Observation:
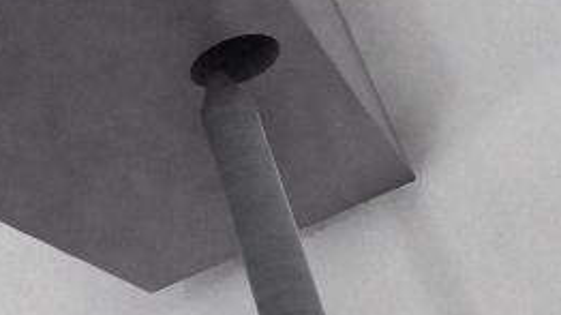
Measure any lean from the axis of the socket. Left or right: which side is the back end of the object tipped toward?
Left
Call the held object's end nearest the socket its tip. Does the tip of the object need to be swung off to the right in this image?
No.
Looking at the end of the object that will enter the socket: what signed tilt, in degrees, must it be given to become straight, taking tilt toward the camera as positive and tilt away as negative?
7°
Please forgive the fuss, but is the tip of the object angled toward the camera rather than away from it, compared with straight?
No
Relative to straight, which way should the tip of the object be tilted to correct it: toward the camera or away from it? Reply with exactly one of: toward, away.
toward
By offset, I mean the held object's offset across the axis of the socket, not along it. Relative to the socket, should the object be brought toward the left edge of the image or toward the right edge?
It should be brought toward the right edge.
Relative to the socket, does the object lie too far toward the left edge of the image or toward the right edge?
It lies too far toward the left edge.
